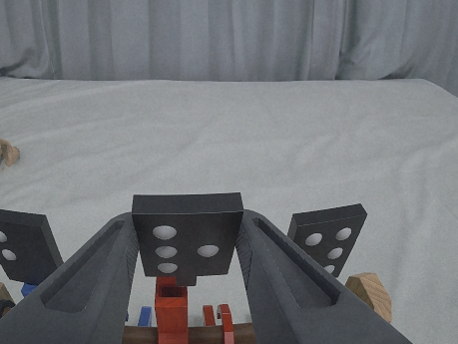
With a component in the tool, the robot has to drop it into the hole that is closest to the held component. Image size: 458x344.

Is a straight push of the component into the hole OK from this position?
No. Tilt the component's upper end 14.6° further from the camera, pivoting on its leading end. Shift the component 6.2 mm to the left and 4.2 mm further from the camera. Then slide it straight in.
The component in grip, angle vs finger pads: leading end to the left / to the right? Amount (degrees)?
0.0°
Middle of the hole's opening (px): (171, 290)
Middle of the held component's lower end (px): (185, 283)
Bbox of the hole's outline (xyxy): [159, 284, 183, 296]
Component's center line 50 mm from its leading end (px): (187, 218)
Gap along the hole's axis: 10.9 mm
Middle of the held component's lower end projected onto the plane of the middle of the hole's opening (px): (186, 297)
